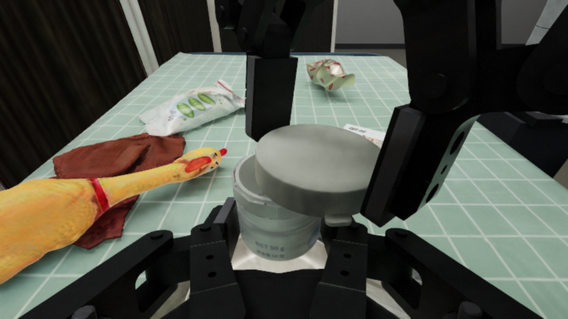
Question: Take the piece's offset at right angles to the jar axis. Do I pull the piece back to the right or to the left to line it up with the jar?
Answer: left
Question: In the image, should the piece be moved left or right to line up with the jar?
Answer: Left
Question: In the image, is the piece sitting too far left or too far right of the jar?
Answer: Right
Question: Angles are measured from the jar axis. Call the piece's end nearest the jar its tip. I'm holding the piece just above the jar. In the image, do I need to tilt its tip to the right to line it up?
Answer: Yes
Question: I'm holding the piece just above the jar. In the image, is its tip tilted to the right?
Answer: No
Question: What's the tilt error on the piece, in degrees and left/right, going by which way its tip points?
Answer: 3° left
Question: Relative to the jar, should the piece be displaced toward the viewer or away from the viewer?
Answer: Away from the viewer
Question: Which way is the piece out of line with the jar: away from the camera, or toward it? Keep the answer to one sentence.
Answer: It is out of line toward the camera.
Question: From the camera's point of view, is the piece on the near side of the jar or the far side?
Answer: The near side.
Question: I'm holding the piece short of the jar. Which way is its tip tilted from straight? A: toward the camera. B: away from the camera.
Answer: A
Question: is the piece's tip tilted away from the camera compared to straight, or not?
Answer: no
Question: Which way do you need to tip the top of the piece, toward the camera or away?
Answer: toward
